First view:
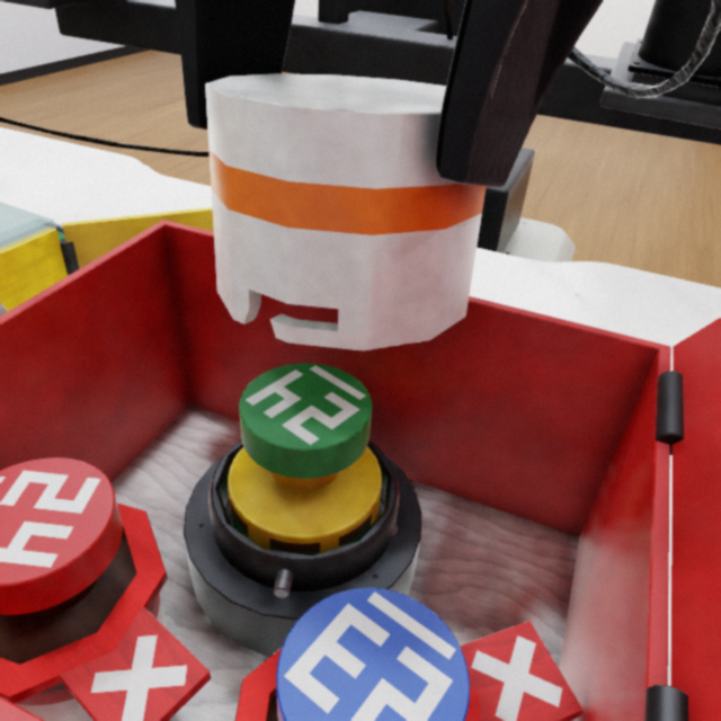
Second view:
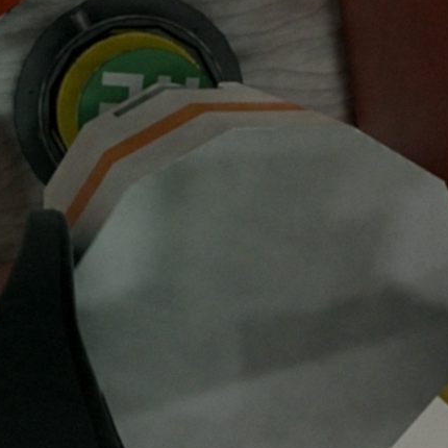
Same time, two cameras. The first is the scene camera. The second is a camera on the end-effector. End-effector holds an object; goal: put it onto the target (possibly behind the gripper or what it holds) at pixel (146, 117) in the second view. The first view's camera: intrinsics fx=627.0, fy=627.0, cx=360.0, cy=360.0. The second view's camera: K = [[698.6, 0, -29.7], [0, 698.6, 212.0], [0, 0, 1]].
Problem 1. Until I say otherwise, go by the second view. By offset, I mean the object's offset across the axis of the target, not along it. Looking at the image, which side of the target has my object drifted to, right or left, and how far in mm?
Right, 6 mm
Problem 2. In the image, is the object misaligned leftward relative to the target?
No
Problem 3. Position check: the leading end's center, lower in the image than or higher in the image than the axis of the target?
Lower
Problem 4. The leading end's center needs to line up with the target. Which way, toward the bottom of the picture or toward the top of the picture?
Up
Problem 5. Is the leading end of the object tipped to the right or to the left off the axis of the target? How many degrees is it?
Left, 4°
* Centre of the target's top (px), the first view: (306, 402)
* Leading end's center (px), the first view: (344, 291)
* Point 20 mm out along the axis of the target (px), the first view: (306, 335)
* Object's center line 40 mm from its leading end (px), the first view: (352, 129)
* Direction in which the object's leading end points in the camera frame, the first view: [-0.06, 0.87, 0.49]
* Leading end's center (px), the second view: (184, 224)
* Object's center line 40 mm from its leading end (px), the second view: (249, 302)
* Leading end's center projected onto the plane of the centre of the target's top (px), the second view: (168, 206)
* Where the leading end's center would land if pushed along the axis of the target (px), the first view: (341, 353)
